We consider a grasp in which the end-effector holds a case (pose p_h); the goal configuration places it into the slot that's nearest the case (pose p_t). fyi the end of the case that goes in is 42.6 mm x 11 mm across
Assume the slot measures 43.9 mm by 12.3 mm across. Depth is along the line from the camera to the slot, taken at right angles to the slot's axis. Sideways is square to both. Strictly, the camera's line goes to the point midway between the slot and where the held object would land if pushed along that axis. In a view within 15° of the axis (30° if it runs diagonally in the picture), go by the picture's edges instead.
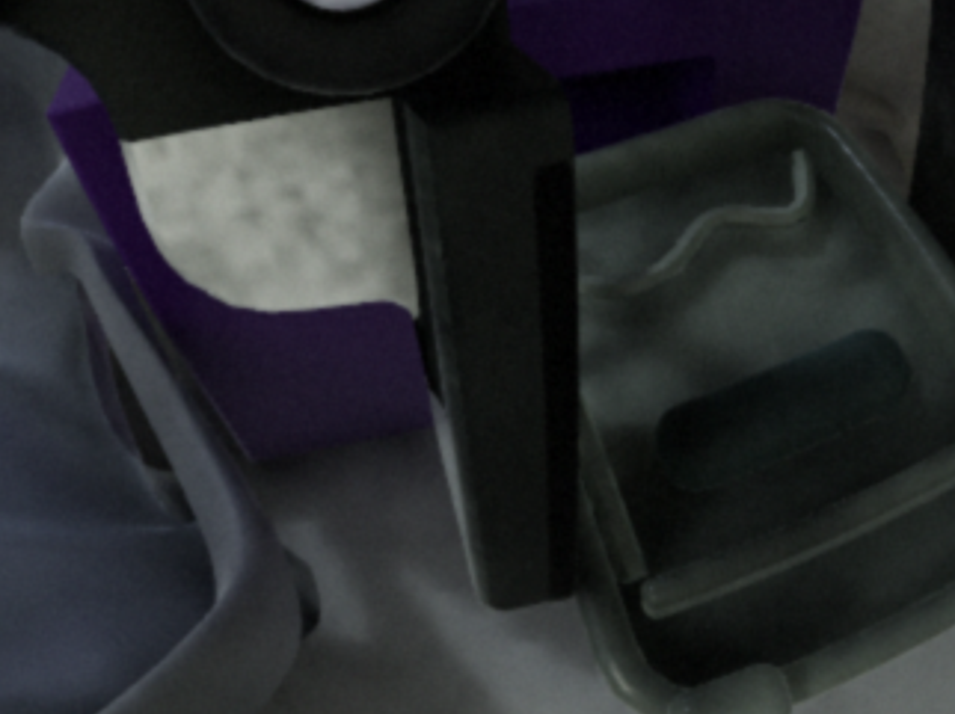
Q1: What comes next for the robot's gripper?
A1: Swing the case's rear end 3.7° toward the viewer, pivoting on its leading end. Turn it 10.6° clockwise, as seen from its rear end. Move the case 7 mm to the left and 5 mm toward the viewer. Then push it straight in.
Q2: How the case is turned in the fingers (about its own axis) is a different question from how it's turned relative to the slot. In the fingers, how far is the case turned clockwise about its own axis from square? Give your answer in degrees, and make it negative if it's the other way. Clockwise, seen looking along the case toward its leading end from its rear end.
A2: -11.0
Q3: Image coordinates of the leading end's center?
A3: [639, 166]
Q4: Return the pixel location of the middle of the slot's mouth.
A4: [546, 124]
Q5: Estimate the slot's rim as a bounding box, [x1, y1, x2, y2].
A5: [350, 54, 718, 201]
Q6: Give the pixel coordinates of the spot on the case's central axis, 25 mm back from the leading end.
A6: [737, 346]
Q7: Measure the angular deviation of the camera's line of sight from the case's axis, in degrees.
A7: 48.8
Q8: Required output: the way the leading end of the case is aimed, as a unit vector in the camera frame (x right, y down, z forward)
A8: [-0.22, -0.73, 0.65]
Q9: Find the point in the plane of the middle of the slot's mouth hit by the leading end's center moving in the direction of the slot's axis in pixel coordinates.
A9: [612, 123]
